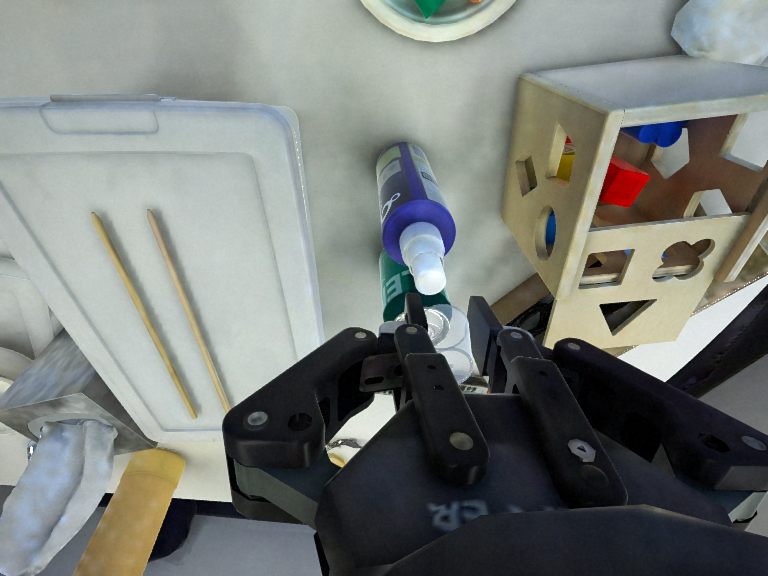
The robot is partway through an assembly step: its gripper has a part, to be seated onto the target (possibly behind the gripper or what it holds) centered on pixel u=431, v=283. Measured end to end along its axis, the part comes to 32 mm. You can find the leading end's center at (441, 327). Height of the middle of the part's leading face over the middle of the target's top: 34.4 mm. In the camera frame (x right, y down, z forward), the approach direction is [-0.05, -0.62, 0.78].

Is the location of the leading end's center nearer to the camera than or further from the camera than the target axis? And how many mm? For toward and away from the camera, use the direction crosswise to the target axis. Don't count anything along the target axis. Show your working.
Leading end at (441, 327), target at (431, 283)
Gap along the axis ≈ 34.4 mm
Pushed straight on, it lands at (430, 284)
Its miss has a component of 0.6 px further from the camera
Scale that way ≈ 1.38 px/mm
Offset = 0.6 / 1.38 = 0.4 mm
Answer: Further, 0.4 mm
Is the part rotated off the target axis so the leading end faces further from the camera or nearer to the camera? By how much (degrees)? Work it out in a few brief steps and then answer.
If it were straight, the part would be seen about 46° from end-on
It's seen about 32° from end-on
Its tail end leans 46 - 32 = 14° nearer to the camera, so its leading end points further from the camera
Answer: Further, 14°
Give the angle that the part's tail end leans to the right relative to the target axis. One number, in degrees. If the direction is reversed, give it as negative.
-1
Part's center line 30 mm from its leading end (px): (449, 365)
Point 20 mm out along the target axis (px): (437, 307)
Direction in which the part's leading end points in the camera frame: [0.04, -0.42, 0.91]
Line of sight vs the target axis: 39°
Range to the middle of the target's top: 20.0 cm
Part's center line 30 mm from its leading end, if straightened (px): (454, 377)
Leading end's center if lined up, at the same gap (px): (441, 326)
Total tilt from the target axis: 15°
